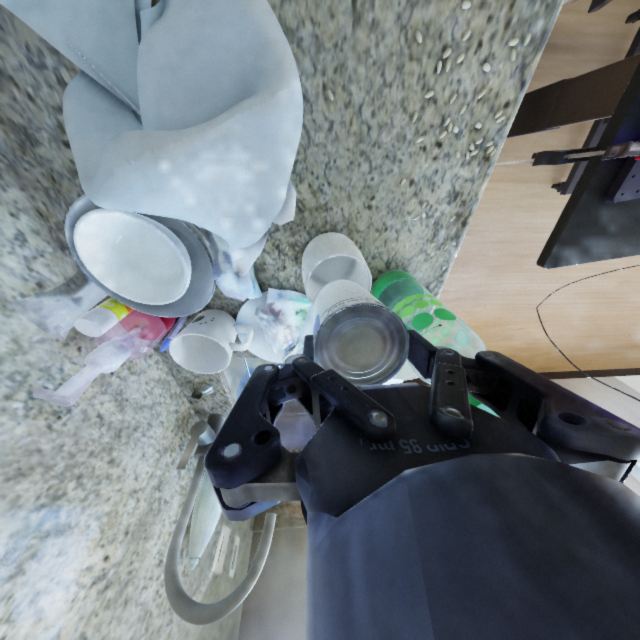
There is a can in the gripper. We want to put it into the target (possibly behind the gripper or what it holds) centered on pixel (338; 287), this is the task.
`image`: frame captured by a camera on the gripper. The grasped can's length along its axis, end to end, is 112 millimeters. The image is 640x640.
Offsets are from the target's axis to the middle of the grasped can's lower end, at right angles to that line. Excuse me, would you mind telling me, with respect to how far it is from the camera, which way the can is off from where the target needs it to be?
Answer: Too far from the camera
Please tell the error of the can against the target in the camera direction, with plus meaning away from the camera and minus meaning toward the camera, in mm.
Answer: +20.4 mm
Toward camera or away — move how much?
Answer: 20.4 mm toward the camera.
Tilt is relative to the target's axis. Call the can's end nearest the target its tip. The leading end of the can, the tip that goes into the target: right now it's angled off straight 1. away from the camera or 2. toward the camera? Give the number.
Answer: 1
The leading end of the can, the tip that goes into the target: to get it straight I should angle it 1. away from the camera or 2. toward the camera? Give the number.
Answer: 2
